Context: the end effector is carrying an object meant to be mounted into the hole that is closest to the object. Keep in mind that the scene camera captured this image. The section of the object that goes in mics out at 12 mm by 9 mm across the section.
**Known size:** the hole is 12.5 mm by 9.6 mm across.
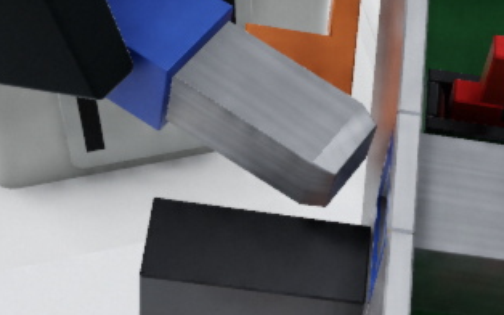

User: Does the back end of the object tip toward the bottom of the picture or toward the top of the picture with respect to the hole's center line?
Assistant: Up
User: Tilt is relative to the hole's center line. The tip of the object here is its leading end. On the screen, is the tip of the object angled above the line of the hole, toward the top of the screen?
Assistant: No
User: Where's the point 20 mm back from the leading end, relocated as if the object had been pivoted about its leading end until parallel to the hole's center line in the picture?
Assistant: (187, 143)
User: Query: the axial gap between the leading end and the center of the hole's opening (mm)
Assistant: 4
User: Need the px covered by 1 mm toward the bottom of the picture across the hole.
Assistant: 8.2
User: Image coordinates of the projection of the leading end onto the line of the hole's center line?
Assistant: (347, 212)
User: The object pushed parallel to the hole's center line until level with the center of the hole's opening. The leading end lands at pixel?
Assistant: (385, 172)
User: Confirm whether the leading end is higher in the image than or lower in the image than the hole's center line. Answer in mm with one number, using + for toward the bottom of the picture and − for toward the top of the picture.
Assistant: -6
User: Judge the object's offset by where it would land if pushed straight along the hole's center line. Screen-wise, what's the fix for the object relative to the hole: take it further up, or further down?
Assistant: Take it further down on the screen.
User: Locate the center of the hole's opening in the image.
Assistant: (381, 217)
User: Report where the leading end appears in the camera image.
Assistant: (351, 167)
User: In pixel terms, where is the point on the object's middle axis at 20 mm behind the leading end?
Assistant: (216, 82)
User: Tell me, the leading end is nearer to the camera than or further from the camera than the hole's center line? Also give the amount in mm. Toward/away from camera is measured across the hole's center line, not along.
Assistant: Unclear from this view: probably between 2 mm nearer and 9 mm further. A closer look or another angle would help.
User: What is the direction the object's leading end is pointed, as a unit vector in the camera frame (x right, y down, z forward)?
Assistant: [0.85, 0.53, -0.06]
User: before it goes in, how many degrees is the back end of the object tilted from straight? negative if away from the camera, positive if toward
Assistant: -14°
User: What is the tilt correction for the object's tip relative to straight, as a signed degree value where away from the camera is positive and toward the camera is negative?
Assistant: +14°
